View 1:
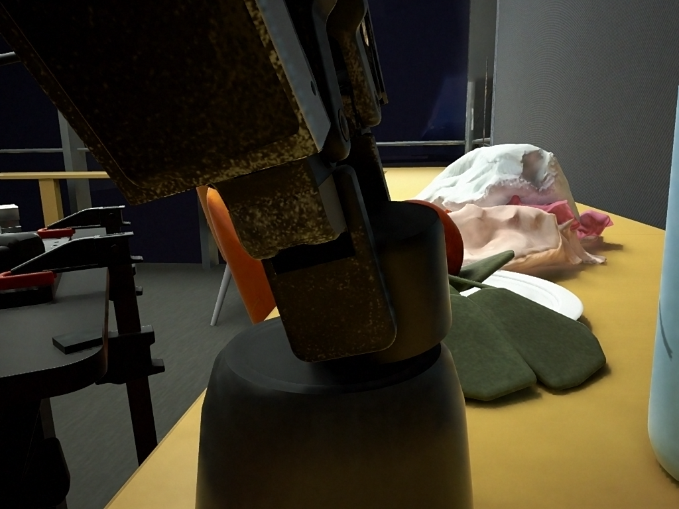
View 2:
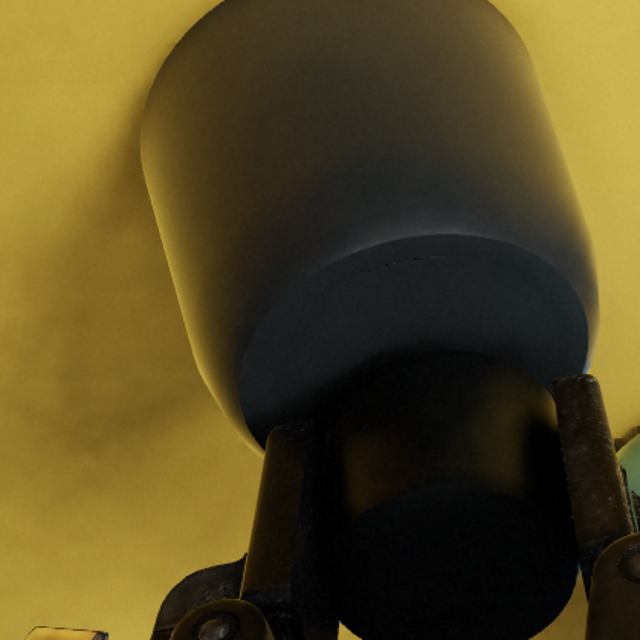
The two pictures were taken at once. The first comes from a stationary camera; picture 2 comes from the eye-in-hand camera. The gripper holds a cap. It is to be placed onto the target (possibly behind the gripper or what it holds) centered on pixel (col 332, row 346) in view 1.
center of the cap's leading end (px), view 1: (376, 323)
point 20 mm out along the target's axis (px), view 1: (331, 270)
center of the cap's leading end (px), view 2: (444, 440)
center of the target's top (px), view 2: (416, 367)
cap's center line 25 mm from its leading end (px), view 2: (452, 568)
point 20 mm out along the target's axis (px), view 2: (443, 463)
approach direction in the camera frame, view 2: [-0.20, -0.55, 0.81]
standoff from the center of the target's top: 6 mm
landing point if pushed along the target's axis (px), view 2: (436, 412)
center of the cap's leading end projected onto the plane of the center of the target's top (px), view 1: (376, 347)
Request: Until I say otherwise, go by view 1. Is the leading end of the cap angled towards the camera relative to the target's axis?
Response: no
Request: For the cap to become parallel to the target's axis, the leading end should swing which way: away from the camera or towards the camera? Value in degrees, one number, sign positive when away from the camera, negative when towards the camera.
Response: -8
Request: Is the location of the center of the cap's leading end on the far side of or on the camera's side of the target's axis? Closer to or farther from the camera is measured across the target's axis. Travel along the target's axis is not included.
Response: camera's side
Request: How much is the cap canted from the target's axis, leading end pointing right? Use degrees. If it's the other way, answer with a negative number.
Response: 7
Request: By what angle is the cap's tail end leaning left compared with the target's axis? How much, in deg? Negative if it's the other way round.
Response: 7
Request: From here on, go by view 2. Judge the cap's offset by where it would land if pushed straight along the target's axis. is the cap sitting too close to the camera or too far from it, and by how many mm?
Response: too far from the camera, 11 mm
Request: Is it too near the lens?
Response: No
